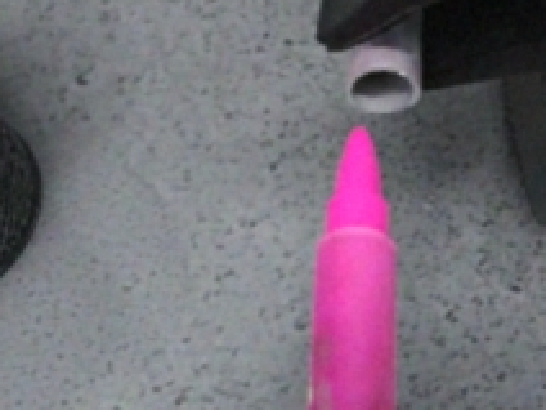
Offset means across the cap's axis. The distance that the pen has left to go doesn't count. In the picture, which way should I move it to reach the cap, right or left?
right
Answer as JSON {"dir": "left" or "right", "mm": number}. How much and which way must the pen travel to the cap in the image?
{"dir": "right", "mm": 4.2}
